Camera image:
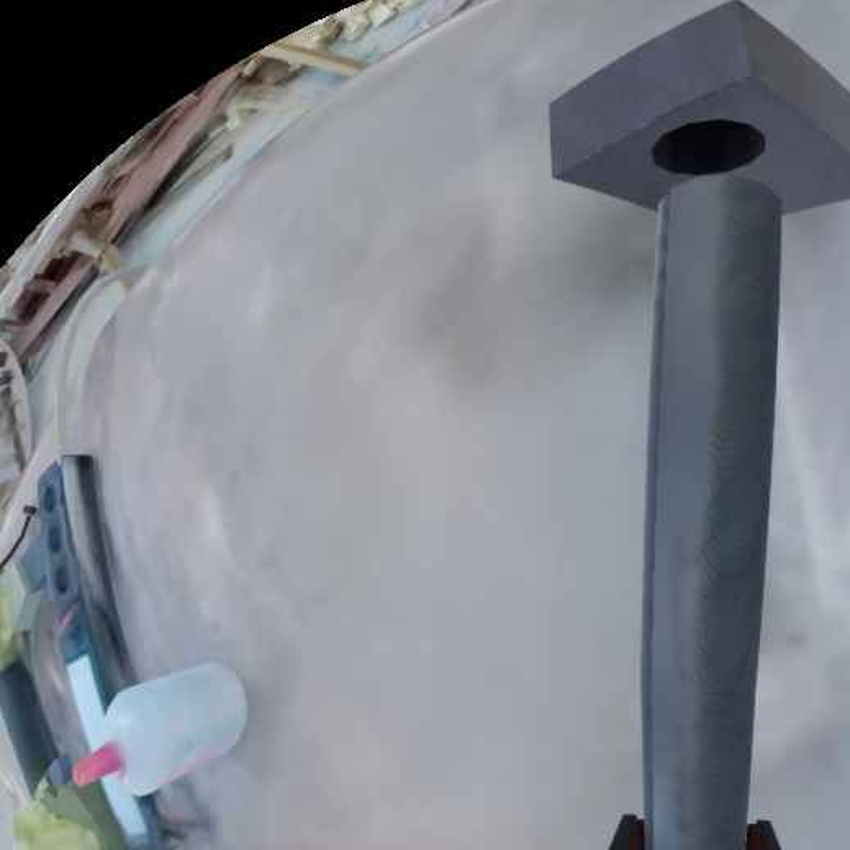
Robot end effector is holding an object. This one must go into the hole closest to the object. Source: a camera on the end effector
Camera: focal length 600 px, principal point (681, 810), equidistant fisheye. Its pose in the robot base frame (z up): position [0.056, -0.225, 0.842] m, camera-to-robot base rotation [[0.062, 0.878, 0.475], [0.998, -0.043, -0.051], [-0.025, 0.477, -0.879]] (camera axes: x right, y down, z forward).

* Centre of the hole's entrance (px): (708, 149)
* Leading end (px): (720, 206)
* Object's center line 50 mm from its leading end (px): (716, 342)
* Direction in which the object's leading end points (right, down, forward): [0.03, -0.91, -0.41]
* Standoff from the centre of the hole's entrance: 37 mm
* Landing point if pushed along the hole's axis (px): (710, 120)

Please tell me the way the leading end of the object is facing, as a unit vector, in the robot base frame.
[-0.99, 0.09, -0.08]

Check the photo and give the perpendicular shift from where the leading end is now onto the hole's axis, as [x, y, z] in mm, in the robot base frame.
[0.0, -0.4, -19.2]

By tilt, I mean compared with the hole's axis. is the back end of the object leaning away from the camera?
no

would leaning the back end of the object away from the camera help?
yes

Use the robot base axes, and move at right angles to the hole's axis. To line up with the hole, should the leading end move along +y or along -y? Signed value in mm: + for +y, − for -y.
0

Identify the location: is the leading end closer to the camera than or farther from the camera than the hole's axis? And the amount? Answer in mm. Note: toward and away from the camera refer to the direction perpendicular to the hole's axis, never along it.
Closer, 19 mm

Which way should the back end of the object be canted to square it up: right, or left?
It should be canted right.

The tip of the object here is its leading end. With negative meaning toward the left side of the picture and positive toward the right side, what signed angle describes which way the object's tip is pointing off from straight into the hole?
+5°
